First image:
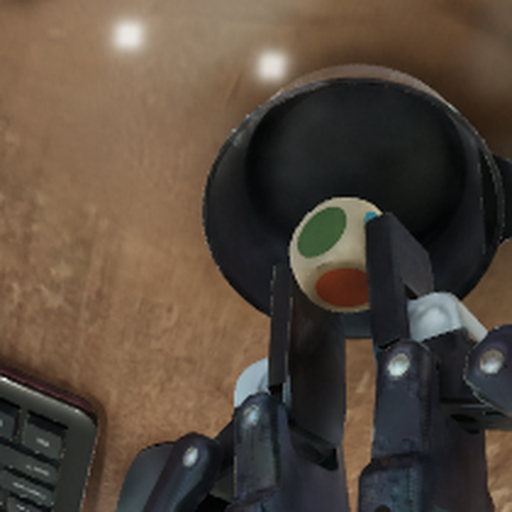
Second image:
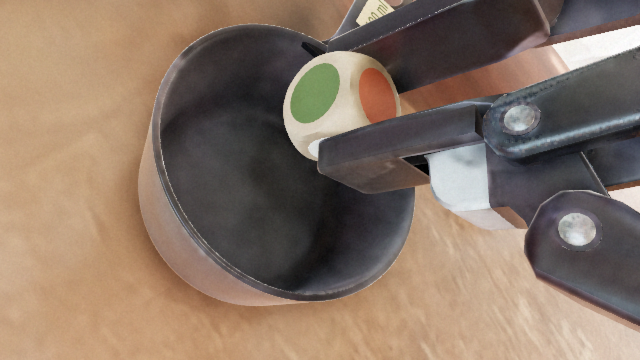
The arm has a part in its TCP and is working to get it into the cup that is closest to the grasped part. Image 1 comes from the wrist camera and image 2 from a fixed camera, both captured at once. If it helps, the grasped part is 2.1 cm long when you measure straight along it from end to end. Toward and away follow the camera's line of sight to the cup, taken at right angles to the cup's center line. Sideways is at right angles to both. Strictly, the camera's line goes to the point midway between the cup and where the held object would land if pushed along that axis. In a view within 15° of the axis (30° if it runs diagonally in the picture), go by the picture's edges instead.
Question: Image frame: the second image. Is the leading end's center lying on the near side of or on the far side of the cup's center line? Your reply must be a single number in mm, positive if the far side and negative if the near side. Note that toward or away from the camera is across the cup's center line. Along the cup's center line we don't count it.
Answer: -1.7

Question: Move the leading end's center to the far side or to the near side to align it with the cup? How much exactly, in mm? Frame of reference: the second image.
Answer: 1.7 mm to the far side

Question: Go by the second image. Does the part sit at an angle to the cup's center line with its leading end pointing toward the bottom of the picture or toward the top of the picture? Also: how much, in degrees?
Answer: 18 deg up

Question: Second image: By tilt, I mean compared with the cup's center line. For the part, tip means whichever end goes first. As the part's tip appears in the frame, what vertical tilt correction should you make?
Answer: Tip tilted down

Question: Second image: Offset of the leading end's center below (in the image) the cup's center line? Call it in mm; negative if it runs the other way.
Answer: -4.0

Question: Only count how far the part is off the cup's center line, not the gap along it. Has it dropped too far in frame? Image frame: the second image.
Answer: No

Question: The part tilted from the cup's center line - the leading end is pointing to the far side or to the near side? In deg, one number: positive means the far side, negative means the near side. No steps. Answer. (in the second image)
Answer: -3

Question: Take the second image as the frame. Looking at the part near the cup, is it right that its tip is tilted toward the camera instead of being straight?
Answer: Yes

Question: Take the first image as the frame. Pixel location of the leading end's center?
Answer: (346, 225)

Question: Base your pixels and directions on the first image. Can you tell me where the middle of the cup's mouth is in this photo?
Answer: (352, 221)

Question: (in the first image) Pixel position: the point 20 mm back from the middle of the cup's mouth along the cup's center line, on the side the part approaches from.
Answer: (350, 257)

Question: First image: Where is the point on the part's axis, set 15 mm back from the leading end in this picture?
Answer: (345, 268)

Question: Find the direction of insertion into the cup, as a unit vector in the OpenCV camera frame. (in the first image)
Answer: [0.07, -0.38, 0.92]

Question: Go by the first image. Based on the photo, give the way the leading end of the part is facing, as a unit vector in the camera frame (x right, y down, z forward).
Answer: [0.04, -0.65, 0.75]

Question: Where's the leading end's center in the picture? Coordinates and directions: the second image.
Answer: (310, 122)

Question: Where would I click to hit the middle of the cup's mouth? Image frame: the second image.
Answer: (304, 147)

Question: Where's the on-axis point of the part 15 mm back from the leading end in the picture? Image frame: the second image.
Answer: (356, 106)

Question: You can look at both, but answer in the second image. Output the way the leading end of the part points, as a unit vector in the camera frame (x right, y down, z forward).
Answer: [-0.74, 0.16, 0.65]

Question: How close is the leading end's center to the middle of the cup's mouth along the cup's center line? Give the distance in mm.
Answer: 10.3 mm

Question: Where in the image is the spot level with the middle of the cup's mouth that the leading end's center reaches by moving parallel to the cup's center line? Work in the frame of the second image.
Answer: (291, 140)

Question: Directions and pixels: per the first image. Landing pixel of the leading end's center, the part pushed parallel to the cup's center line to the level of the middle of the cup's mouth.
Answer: (347, 207)

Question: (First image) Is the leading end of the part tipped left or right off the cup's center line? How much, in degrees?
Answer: 2 deg left

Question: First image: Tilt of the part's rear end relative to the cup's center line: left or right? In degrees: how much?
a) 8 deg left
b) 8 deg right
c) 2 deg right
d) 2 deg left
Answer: c
